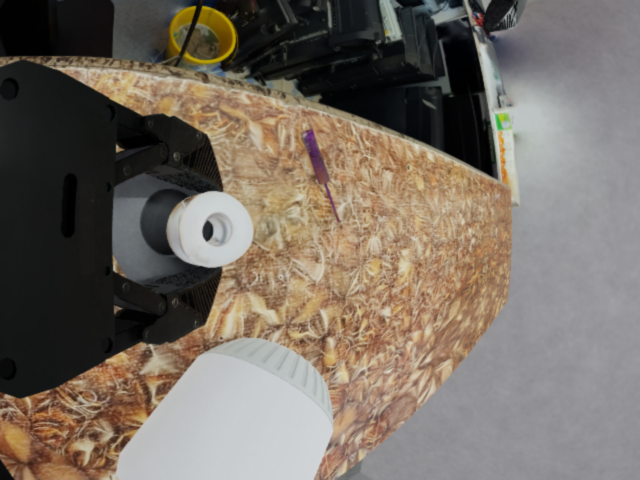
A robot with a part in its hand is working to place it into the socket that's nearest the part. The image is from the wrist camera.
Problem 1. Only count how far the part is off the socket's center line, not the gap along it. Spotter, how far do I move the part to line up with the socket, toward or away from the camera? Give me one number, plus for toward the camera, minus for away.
+18 mm
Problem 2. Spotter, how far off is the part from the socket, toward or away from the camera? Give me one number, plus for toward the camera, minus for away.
-18 mm
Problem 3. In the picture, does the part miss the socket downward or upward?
It misses downward in the picture.
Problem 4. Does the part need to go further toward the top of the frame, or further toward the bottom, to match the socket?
Further toward the top
